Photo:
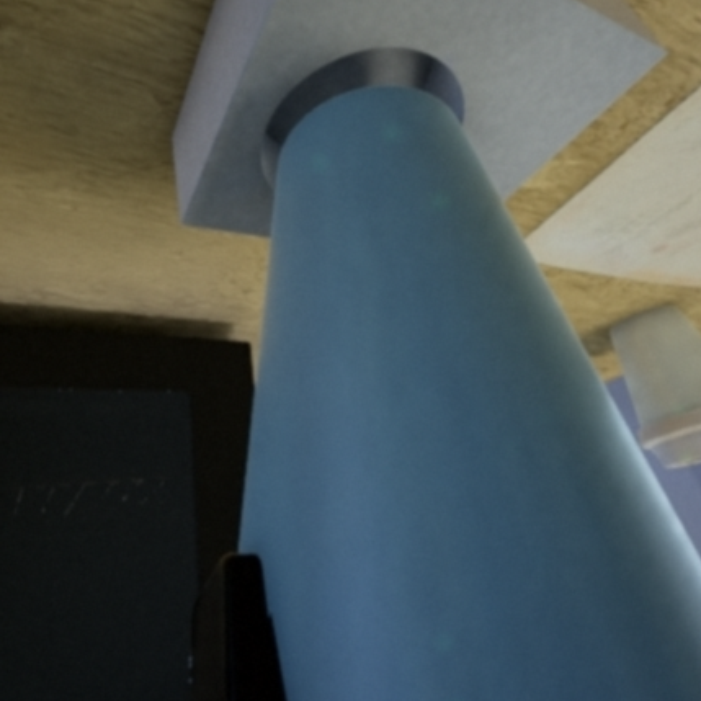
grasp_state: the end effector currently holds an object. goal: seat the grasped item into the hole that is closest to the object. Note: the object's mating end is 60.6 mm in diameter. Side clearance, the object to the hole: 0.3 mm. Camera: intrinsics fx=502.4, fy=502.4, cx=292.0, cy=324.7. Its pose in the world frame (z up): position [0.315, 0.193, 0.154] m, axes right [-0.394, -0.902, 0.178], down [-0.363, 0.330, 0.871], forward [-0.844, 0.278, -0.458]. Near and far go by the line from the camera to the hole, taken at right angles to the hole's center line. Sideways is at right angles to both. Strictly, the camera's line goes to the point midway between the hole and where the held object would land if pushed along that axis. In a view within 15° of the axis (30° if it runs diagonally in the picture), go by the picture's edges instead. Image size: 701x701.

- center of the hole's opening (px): (362, 145)
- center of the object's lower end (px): (367, 159)
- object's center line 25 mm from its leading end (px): (380, 228)
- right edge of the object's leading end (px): (458, 129)
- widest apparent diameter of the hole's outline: 215 px
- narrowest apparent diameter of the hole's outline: 151 px
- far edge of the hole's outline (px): (382, 204)
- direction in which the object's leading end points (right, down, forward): [-0.08, -0.90, 0.44]
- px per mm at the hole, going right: 3.5
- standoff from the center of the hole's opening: 6.0 mm
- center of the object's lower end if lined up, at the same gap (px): (367, 159)
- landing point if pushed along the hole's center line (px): (362, 144)
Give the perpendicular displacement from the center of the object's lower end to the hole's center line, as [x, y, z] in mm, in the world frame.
[-0.1, 0.2, 0.0]
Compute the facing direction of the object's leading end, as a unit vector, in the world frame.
[-0.01, -0.11, -0.99]
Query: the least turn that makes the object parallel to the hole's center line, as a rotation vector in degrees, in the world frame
[6, -1, 0]
